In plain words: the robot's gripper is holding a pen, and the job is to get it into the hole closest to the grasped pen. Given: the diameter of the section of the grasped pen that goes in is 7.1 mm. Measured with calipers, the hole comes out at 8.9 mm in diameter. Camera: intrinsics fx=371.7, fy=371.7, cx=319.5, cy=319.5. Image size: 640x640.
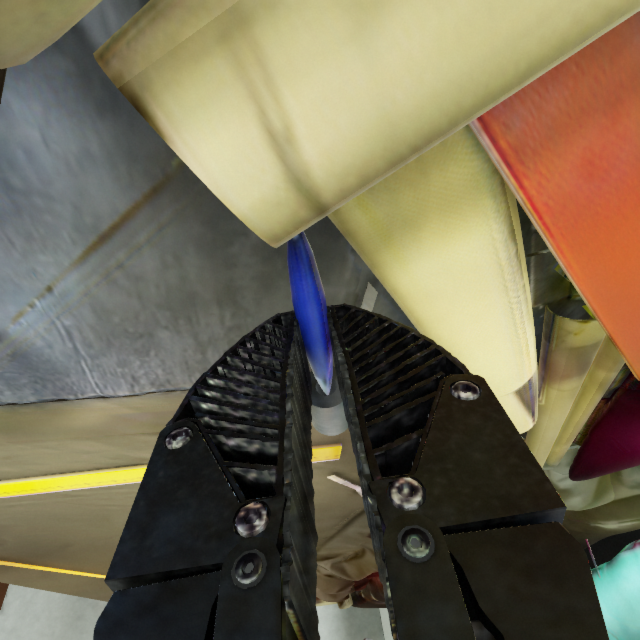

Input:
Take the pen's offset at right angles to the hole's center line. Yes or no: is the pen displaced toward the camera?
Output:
Yes
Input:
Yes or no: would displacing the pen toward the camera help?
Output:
No
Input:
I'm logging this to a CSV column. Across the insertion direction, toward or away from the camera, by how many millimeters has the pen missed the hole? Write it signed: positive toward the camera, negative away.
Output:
5.8
